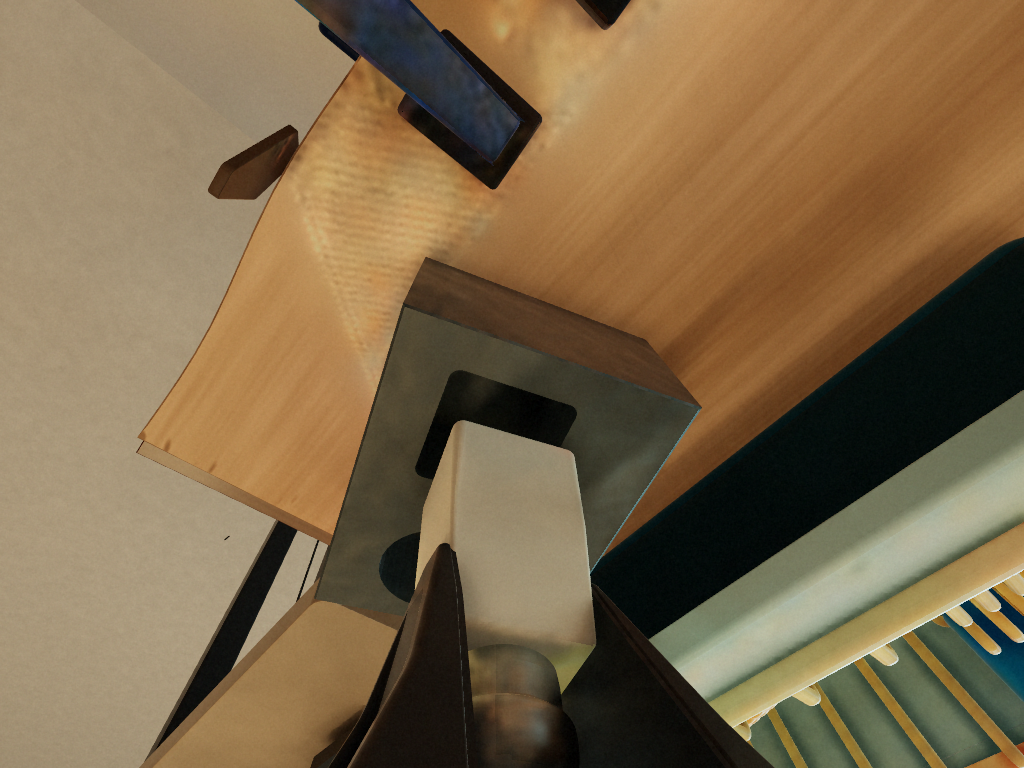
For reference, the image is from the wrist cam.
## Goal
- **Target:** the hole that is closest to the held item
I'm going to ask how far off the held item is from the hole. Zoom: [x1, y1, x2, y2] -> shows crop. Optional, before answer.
[190, 130, 770, 710]
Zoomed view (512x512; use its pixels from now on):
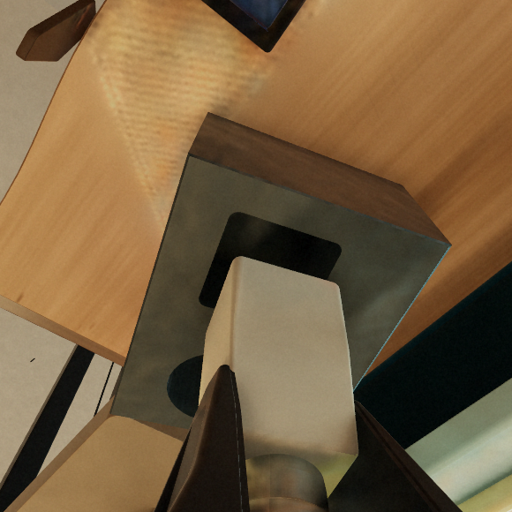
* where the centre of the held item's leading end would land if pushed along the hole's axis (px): (270, 304)
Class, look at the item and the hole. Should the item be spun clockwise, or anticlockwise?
clockwise
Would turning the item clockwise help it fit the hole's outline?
Yes.
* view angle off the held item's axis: 39.7 degrees
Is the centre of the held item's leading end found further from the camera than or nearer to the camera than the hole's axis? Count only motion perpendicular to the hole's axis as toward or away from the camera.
further
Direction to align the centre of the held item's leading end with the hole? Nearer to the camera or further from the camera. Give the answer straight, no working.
nearer
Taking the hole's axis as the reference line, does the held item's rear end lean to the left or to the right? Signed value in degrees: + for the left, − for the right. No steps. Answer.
+1.3
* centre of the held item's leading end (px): (270, 310)
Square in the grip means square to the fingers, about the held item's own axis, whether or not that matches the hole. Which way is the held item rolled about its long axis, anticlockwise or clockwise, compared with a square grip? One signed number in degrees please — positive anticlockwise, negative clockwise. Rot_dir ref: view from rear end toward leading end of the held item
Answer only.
+2.4
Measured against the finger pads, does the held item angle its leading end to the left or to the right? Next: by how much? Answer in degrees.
0.6 degrees left
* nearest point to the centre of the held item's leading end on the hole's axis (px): (268, 281)
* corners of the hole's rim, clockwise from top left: (231, 209), (344, 246), (299, 331), (196, 303)
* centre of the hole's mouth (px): (268, 275)
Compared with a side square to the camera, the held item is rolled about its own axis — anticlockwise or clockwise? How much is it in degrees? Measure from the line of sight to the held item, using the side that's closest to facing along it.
19.9 degrees clockwise
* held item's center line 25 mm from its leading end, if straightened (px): (273, 369)
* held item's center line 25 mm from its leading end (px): (271, 369)
